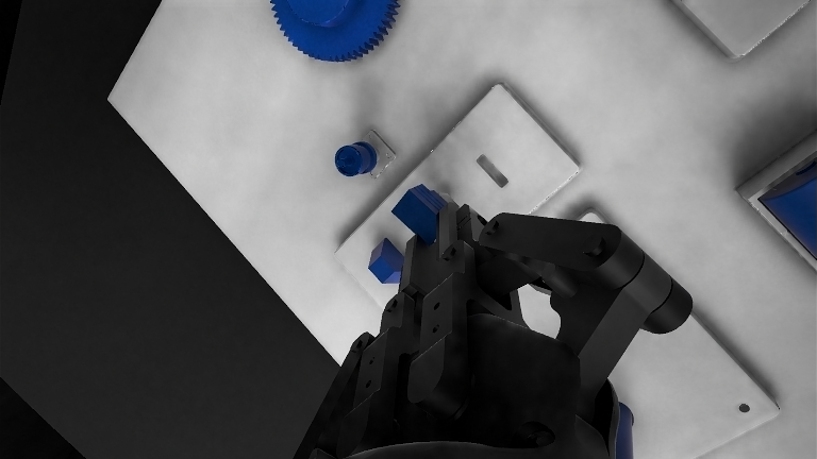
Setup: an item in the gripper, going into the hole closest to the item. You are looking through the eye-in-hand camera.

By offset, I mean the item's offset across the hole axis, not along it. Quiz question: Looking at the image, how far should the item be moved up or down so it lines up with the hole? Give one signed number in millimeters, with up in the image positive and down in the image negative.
-3.2 mm
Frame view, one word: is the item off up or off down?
up
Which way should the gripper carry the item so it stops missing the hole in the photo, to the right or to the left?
It should carry it to the right.
